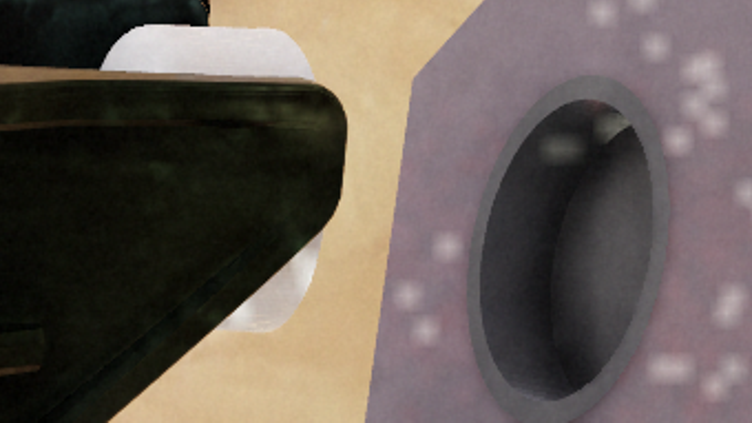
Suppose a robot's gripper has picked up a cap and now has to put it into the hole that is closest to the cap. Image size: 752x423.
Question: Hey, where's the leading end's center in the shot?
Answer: (265, 179)

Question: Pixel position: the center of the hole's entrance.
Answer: (562, 248)

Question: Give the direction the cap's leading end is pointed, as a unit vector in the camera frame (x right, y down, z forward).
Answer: [0.94, 0.06, 0.35]

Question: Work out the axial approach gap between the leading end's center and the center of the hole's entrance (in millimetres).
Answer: 32.4 mm

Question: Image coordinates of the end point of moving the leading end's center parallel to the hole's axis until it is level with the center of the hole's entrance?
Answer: (536, 239)

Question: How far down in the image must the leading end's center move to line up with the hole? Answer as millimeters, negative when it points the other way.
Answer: 0.3

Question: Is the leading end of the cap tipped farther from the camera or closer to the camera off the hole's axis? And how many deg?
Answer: closer, 2.1°

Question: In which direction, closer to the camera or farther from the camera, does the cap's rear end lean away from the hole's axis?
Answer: farther

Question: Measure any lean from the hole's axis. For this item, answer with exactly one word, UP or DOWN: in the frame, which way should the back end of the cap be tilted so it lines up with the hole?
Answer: UP

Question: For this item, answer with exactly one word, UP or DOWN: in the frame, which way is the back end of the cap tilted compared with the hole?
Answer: DOWN

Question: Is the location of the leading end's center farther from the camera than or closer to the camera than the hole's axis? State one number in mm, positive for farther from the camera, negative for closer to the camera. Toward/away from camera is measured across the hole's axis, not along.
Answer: 5.2

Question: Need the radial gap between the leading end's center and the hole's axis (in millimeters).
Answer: 5.2 mm
